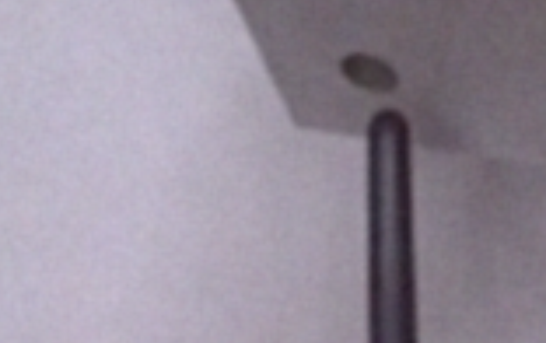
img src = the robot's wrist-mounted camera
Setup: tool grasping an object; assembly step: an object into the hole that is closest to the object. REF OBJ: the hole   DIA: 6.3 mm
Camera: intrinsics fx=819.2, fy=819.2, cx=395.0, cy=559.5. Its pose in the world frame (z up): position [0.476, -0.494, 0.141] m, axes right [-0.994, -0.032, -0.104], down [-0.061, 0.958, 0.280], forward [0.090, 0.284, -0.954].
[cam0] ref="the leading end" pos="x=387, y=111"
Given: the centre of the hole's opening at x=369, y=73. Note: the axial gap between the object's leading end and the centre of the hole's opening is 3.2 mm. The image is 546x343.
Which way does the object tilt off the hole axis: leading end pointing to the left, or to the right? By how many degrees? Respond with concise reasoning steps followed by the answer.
Leading end at x=387, y=111
10 mm back along its center line: x=390, y=211
If it were straight, that would be at x=364, y=204
The difference has a component of 27.4 px to the right
At about 9.71 px/mm, that's 27.4 / 9.71 = 2.8 mm
Its tail end leans asin(2.8 / 10) = 16° that way, so its leading end points to the left
So: Left, 16 degrees
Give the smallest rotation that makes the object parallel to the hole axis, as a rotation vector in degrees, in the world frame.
[9, 3, -14]
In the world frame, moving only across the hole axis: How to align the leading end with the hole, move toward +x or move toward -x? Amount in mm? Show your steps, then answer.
Move to the right ≈ -2.7 mm, along [-0.95, 0.25, -0.18]
Move away from the viewer ≈ 0.3 mm, along [0.25, 0.26, -0.93]
x: -2.7 × -0.95 + 0.3 × 0.25 = 2.6 mm
So: +x, 2.6 mm
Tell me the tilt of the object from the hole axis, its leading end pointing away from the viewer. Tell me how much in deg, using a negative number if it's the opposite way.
-5
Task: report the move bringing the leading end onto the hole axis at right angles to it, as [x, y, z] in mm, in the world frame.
[2.7, -0.6, 0.3]
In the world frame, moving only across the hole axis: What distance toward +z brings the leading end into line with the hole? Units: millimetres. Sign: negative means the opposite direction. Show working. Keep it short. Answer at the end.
Move to the right ≈ -2.7 mm, along [-0.95, 0.25, -0.18]
Move away from the viewer ≈ 0.3 mm, along [0.25, 0.26, -0.93]
z: -2.7 × -0.18 + 0.3 × -0.93 = 0.2 mm
So: +0.2
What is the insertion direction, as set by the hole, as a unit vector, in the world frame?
[-0.18, -0.93, -0.31]
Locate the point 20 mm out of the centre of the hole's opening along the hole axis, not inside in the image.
x=322, y=260
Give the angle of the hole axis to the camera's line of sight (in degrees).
60 degrees
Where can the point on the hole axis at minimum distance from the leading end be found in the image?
x=361, y=103
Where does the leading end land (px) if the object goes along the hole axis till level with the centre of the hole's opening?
x=395, y=81
